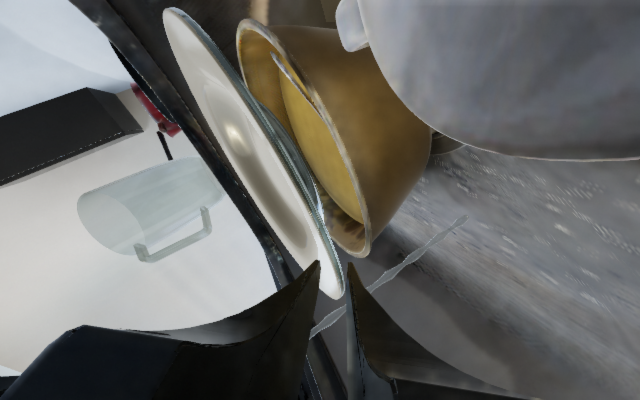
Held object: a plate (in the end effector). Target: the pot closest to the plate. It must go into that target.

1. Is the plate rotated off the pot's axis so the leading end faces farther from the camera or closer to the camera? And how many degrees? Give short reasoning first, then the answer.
If it were straight, the plate would be seen about 82° from end-on
It's seen about 75° from end-on
Its back end leans 82 - 75 = 7° closer to the camera, so its leading end points farther from the camera
Answer: 7° farther
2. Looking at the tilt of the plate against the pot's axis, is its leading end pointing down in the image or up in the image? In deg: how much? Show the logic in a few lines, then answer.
Leading end at [283, 169]
20 mm back along its center line: [263, 179]
If it were straight, that would be at [263, 179]
The difference has a component of 0.4 px down in the image
At about 1.19 px/mm, that's 0.4 / 1.19 = 0.3 mm
Its back end leans asin(0.3 / 20) = 1° that way, so its leading end points up in the image
Answer: 1° up
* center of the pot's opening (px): [297, 161]
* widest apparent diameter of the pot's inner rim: 246 px
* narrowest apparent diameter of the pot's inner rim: 57 px
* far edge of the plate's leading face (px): [272, 175]
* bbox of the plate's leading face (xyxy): [247, 98, 325, 225]
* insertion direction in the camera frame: [0.84, -0.50, 0.22]
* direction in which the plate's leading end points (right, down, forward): [0.79, -0.52, 0.33]
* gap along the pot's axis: 14.4 mm
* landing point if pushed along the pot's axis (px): [297, 161]
